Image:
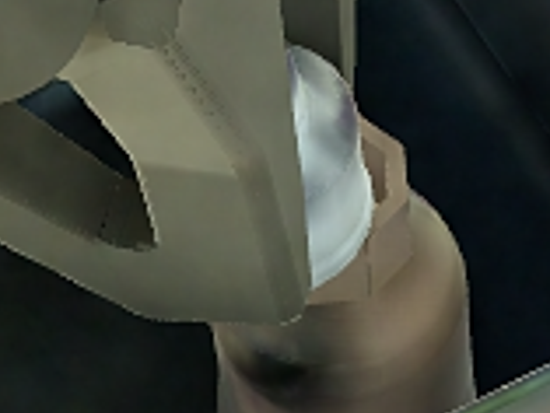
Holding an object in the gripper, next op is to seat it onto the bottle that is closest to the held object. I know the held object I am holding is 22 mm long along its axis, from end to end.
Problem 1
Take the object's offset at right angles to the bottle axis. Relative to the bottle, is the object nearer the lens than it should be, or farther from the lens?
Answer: Nearer
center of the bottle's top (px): (328, 178)
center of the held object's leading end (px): (261, 211)
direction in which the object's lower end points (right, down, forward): [0.05, 0.54, 0.84]
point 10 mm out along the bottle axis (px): (324, 106)
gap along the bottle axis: 0.0022 m
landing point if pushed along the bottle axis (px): (263, 227)
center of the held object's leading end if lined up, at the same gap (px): (327, 162)
